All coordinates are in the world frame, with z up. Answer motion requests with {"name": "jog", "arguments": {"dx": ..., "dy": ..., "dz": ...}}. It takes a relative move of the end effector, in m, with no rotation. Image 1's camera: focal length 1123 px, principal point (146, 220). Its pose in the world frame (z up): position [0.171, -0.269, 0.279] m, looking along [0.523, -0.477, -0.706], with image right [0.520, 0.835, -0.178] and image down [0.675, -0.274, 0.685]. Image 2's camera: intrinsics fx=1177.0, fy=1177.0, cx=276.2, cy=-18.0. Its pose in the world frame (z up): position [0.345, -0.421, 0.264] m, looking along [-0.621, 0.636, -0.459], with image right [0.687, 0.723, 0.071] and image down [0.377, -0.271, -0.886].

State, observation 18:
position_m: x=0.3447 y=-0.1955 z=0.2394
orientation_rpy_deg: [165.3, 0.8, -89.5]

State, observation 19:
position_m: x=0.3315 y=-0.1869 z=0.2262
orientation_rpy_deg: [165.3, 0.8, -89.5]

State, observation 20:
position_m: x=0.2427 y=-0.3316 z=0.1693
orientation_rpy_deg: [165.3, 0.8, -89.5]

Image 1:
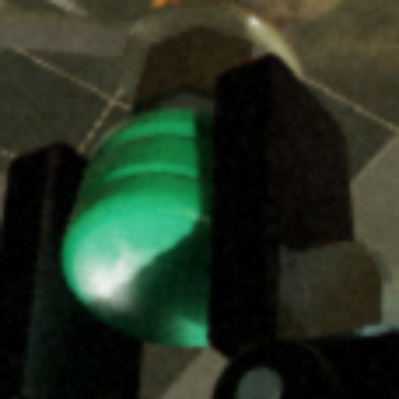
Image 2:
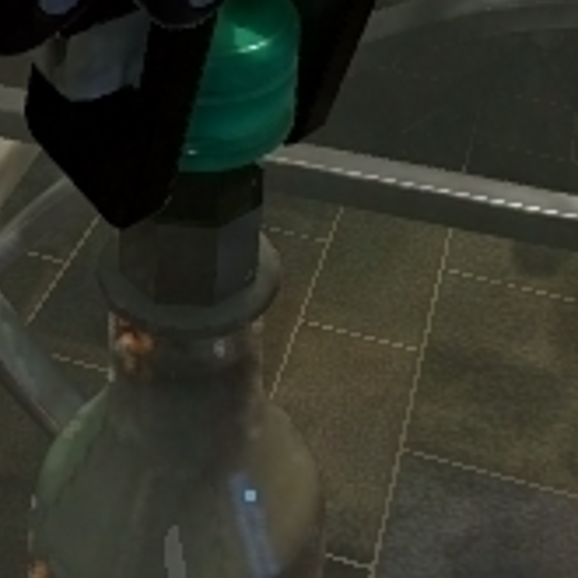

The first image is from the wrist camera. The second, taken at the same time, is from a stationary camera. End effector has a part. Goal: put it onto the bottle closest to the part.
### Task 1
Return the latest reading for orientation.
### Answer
[165.3, 0.8, -89.5]
